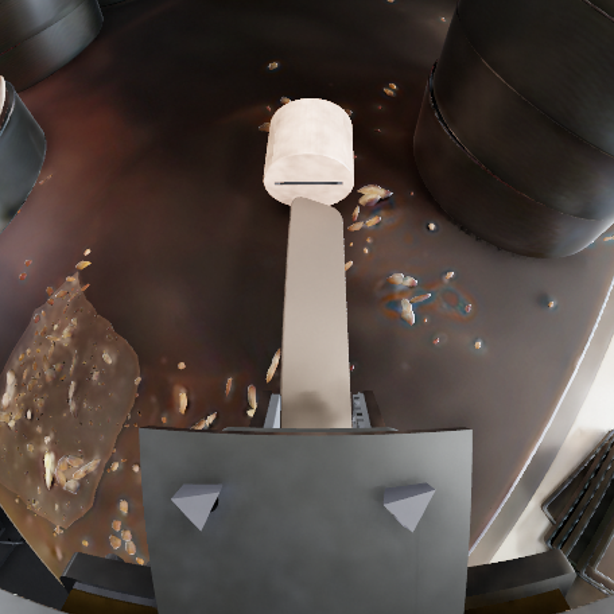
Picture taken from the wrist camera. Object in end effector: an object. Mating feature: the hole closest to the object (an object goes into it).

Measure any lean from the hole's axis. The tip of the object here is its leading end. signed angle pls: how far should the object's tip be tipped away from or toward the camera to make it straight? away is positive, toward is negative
-6.8°
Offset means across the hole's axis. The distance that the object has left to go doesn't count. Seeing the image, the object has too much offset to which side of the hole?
The right
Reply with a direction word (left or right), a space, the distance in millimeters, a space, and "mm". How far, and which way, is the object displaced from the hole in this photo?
right 4.8 mm
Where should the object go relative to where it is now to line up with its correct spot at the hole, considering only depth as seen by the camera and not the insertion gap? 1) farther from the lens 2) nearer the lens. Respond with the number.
2
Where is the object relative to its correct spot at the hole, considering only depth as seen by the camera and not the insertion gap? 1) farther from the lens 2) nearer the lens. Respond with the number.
1
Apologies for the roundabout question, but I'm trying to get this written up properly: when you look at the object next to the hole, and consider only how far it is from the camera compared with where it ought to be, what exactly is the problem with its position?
It's too far from the camera
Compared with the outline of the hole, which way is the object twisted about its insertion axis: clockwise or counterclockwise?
It's twisted clockwise.
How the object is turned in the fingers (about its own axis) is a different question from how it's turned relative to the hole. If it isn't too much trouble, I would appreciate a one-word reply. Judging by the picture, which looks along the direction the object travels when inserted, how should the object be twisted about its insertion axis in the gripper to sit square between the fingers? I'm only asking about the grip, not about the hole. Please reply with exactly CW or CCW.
CCW
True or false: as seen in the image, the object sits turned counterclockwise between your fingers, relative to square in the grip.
False
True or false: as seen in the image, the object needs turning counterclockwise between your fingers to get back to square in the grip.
True
